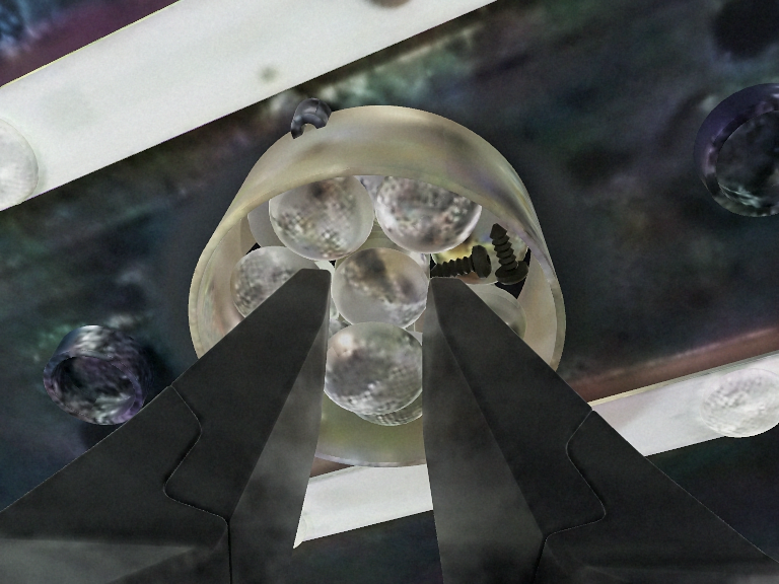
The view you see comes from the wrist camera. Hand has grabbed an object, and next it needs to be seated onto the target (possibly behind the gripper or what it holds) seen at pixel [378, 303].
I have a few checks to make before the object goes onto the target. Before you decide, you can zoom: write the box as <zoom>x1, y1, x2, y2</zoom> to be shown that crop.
<zoom>280, 210, 480, 410</zoom>
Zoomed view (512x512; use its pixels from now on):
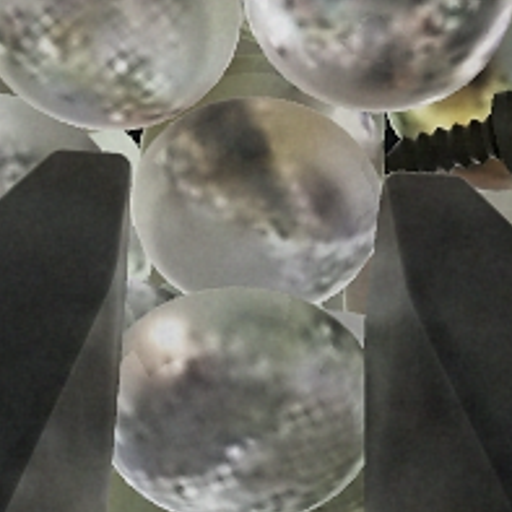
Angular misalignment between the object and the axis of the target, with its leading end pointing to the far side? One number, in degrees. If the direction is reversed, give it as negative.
1
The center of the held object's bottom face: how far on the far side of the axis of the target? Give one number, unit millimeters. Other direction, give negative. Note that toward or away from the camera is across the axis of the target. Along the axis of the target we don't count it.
0.5
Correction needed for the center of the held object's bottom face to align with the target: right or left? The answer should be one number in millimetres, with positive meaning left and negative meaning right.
0.1
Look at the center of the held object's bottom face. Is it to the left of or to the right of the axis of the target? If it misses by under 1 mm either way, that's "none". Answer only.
none
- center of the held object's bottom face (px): (238, 398)
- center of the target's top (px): (253, 241)
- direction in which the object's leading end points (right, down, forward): [-0.01, -0.56, 0.83]
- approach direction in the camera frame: [0.05, -0.57, 0.82]
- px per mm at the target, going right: 16.5
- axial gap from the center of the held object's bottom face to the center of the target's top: 14.1 mm
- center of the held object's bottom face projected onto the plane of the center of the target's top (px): (254, 247)
